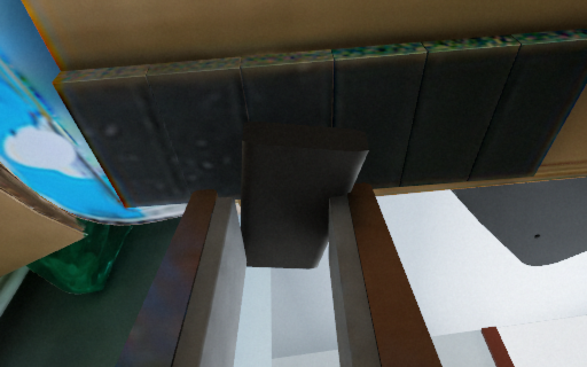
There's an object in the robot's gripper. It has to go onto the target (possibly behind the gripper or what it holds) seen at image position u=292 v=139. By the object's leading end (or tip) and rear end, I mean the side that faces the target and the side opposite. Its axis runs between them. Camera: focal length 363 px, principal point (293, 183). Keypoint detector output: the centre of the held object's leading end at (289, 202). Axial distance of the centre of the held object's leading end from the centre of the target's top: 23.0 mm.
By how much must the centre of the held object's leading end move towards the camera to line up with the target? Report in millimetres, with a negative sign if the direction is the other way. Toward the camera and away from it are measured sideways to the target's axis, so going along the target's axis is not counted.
-2.8

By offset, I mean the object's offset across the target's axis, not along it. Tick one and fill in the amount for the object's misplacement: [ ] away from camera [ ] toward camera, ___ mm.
Toward camera, 2.8 mm

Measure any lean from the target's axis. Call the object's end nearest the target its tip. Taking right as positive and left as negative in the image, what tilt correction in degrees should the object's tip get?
-3°

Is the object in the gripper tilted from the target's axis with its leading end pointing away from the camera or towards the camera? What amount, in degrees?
8° towards

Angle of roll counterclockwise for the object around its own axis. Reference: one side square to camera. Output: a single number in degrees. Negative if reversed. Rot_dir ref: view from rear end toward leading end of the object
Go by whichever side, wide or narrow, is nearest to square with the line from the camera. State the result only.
-7

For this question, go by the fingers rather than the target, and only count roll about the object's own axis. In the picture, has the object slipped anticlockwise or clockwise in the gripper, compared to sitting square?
clockwise

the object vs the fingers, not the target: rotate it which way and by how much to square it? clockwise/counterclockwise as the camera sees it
counterclockwise, 10°

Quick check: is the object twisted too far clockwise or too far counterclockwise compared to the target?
clockwise

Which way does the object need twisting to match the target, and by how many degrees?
Counterclockwise, 10°
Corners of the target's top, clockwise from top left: (238, 66), (335, 58), (331, 192), (262, 198)
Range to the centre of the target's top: 9.0 cm
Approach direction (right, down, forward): [-0.06, -0.71, 0.71]
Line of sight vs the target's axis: 38°
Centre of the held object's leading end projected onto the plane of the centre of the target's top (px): (284, 131)
